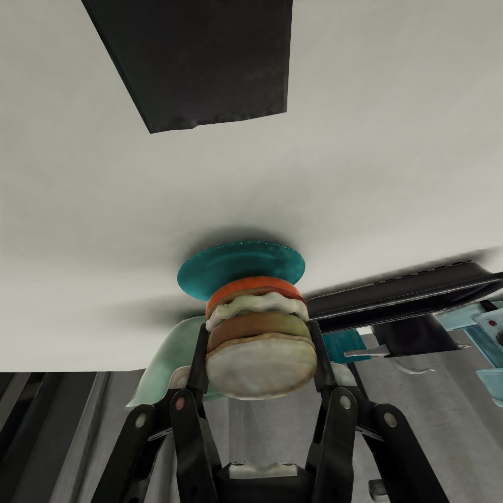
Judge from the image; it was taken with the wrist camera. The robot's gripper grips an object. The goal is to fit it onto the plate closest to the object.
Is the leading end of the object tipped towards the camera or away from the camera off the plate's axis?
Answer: Away
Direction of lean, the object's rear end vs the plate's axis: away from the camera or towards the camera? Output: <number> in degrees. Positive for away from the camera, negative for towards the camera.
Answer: -13
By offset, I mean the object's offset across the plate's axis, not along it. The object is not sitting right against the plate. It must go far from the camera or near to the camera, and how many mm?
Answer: Near to the camera, by 12.6 mm.
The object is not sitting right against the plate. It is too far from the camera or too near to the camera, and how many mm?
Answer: Too far from the camera, by 12.6 mm.
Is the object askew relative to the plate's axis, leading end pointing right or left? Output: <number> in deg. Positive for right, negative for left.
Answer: +1
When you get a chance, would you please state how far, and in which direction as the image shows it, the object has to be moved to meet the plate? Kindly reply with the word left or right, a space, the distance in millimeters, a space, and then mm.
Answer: left 6.5 mm
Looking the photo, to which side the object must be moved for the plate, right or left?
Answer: Left
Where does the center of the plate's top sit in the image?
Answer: (243, 281)
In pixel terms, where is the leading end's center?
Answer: (254, 304)
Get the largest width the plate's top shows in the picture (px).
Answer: 129
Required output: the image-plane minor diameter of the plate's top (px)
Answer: 60
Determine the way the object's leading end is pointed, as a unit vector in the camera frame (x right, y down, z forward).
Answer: [-0.10, -0.65, 0.75]
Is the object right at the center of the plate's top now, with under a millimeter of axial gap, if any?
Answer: No
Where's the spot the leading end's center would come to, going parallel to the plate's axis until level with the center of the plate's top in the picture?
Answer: (251, 286)
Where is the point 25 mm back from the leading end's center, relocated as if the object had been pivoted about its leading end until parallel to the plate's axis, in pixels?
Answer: (258, 337)
